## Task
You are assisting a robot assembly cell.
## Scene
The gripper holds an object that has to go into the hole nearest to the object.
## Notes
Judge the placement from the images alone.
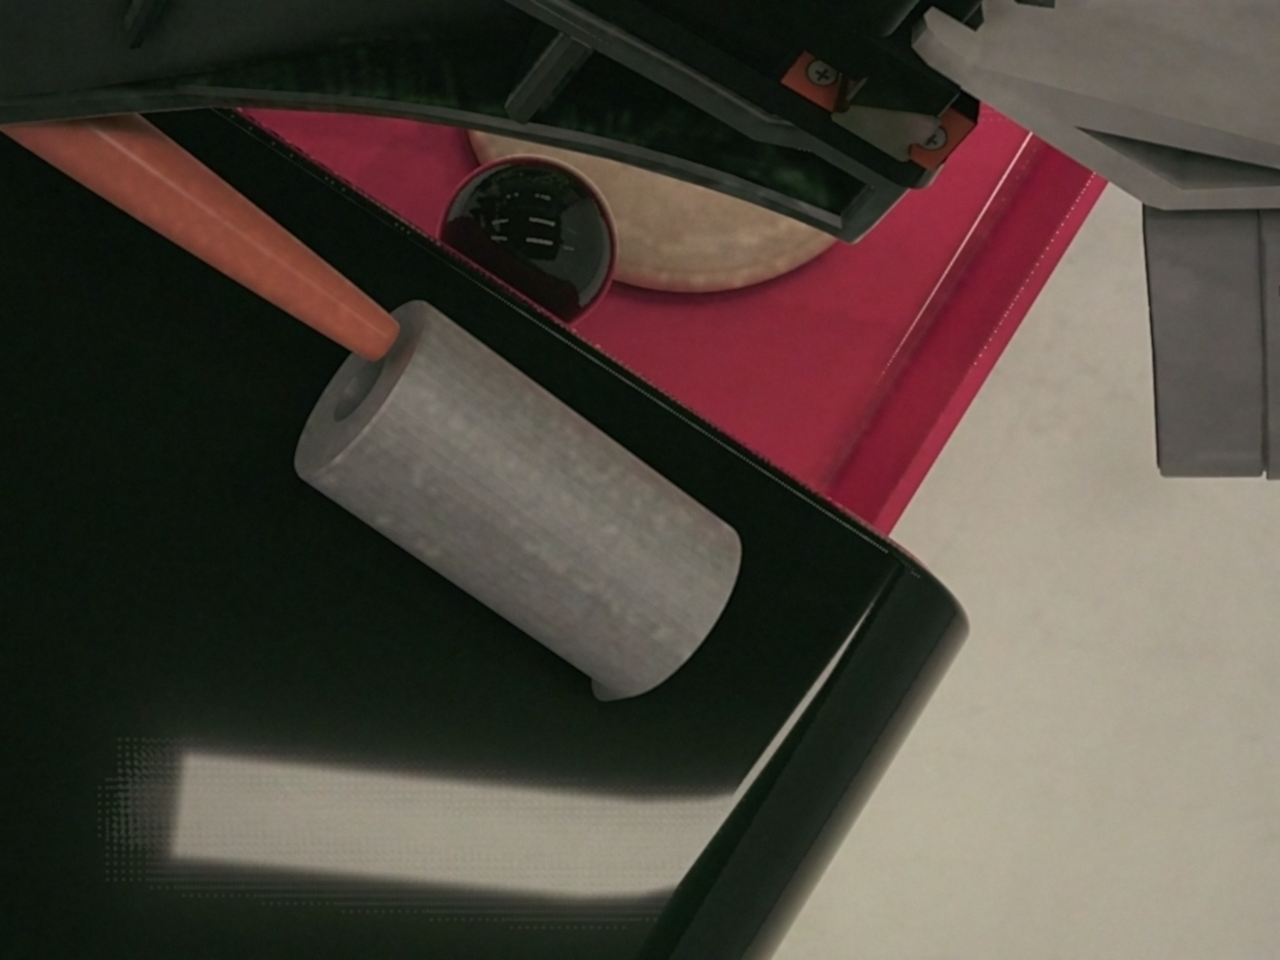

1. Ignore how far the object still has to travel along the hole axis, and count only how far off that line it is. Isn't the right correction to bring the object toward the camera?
No
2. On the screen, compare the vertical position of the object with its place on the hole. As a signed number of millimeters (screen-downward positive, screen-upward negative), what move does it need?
+6.9 mm
